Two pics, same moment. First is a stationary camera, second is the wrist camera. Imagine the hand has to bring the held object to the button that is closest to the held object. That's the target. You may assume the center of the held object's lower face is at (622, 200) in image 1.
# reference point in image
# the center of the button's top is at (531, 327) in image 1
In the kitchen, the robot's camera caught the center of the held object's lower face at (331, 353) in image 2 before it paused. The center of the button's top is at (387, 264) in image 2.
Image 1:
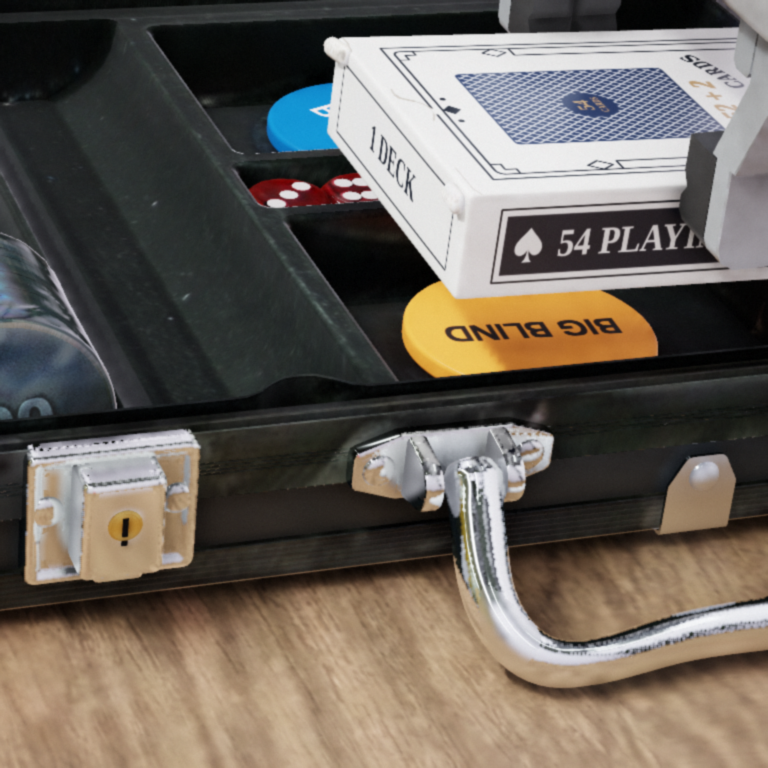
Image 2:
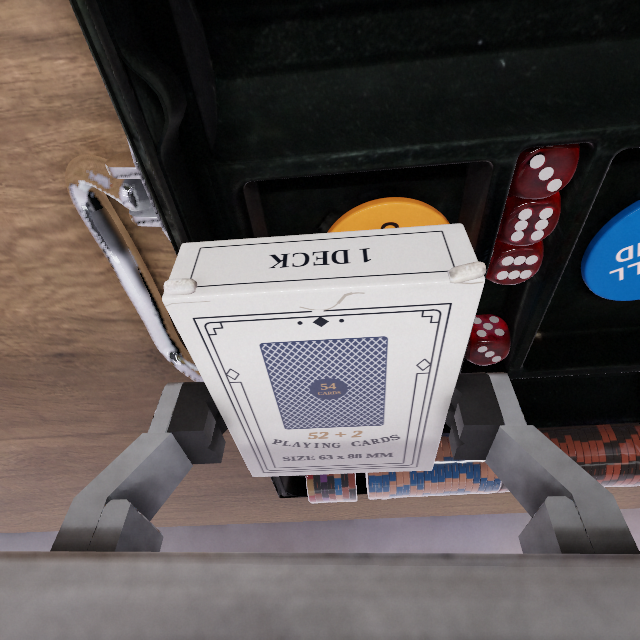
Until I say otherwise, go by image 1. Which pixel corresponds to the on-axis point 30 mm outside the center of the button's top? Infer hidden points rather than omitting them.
(551, 184)
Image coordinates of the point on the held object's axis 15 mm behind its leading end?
(636, 122)
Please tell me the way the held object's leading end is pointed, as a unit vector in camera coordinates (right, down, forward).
[-0.12, 0.86, 0.49]
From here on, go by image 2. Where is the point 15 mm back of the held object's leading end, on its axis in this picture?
(332, 396)
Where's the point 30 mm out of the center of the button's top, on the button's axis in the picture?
(400, 325)
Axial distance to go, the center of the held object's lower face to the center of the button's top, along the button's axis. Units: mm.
37 mm
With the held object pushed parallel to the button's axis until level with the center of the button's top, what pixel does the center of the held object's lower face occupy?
(328, 275)
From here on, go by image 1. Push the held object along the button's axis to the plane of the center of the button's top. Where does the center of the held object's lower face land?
(593, 381)
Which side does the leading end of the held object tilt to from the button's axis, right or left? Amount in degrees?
left, 1.4°
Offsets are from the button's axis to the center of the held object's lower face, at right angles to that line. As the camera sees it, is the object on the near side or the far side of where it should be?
the near side
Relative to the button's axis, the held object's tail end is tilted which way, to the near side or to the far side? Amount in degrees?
near side, 0.3°
